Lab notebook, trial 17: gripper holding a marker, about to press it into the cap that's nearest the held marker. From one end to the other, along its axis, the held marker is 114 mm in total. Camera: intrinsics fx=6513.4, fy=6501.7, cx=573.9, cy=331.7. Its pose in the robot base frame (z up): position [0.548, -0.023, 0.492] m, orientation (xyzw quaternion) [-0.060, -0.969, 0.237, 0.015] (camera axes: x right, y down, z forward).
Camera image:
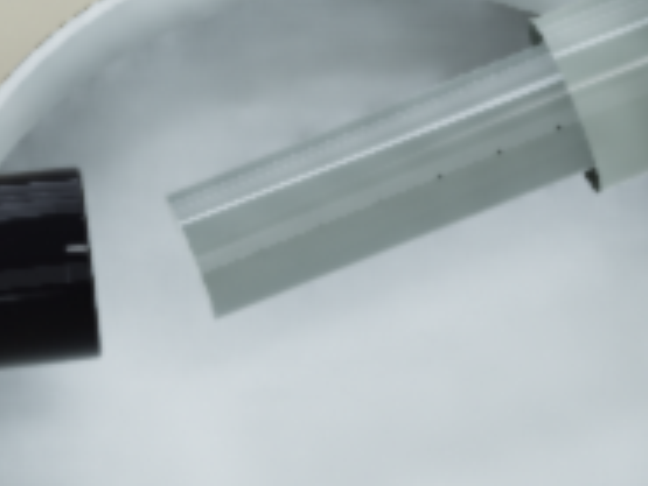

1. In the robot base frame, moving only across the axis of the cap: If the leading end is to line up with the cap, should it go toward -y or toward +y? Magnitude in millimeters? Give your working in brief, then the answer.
Move toward the bottom of the picture ≈ -0.5 mm, along [-0.01, 0.88, -0.48]
Move away from the viewer ≈ -1.6 mm, along [0.02, -0.48, -0.88]
y: -0.5 × 0.88 + -1.6 × -0.48 = 0.3 mm
Final answer: +y, 0.3 mm
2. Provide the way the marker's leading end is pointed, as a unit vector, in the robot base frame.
[0.96, 0.26, -0.09]
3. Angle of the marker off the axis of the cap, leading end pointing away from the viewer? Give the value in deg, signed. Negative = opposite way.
-2
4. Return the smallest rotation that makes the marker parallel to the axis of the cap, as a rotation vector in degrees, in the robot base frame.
[0, -6, -15]
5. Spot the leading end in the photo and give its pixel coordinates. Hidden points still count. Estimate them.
(190, 258)
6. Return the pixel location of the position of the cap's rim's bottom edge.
(101, 340)
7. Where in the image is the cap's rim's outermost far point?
(91, 262)
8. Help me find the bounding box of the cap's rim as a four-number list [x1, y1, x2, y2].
[82, 184, 101, 340]
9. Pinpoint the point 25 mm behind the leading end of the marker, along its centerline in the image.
(539, 117)
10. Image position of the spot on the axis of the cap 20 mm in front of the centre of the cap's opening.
(394, 226)
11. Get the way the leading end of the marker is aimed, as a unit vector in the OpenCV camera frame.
[-0.92, 0.38, -0.10]
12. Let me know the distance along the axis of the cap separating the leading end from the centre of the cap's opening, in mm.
6.5 mm
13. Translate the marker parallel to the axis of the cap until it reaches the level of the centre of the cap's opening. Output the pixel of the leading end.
(92, 269)
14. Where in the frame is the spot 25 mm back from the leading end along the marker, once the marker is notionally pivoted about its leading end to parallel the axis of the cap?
(565, 214)
